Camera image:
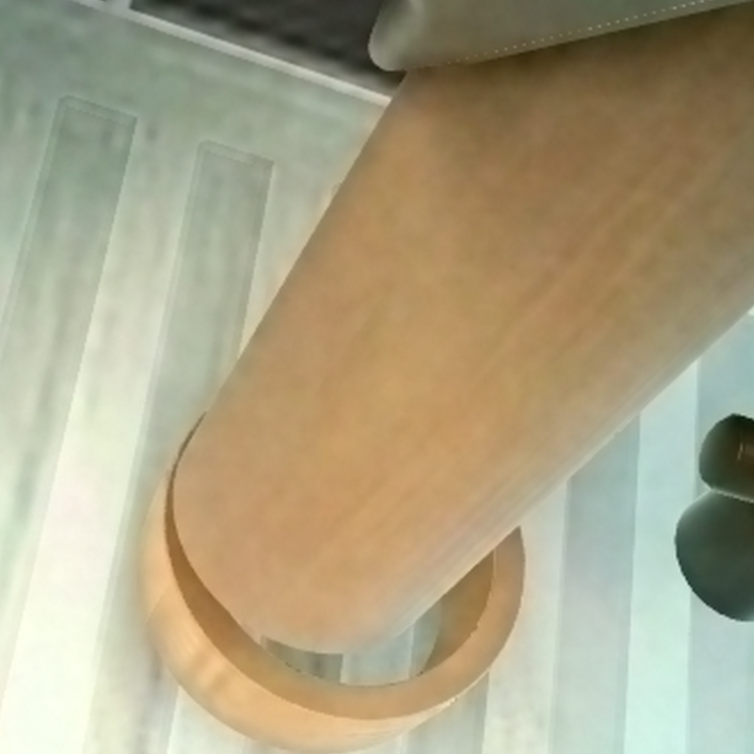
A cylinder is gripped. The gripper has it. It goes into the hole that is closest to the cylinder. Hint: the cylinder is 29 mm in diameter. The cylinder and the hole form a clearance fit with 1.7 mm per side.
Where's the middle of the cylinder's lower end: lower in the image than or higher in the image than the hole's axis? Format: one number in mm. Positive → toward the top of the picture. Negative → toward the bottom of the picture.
-1.0
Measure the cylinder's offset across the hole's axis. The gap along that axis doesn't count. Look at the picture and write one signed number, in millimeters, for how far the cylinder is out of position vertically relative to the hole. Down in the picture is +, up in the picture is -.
+1.0 mm
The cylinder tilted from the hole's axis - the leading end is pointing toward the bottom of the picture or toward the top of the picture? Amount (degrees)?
7° down
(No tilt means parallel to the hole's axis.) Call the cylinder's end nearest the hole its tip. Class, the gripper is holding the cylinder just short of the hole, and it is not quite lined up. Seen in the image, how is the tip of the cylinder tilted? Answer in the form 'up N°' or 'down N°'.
down 7°
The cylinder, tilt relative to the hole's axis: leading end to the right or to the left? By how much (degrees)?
6° left
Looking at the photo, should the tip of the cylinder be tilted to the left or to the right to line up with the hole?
To the right.
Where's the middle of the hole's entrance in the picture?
[351, 535]
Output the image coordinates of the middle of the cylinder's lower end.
[308, 524]
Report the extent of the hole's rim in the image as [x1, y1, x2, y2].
[201, 396, 492, 684]
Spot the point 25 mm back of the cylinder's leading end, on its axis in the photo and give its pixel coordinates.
[423, 382]
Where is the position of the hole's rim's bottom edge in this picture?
[354, 685]
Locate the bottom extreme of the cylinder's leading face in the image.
[317, 654]
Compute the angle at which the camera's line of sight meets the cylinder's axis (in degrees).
39
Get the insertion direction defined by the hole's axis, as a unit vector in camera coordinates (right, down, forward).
[-0.28, 0.31, 0.91]
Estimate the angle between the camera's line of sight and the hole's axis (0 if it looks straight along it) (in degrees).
30
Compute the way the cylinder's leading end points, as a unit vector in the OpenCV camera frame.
[-0.37, 0.42, 0.83]
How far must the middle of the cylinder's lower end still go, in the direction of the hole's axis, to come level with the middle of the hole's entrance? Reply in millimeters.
3.6 mm
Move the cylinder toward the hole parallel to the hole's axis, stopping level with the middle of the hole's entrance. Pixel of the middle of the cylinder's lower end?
[297, 538]
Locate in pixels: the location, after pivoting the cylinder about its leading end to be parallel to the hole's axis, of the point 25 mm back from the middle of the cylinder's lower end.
[397, 409]
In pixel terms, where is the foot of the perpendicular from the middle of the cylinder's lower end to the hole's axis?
[363, 522]
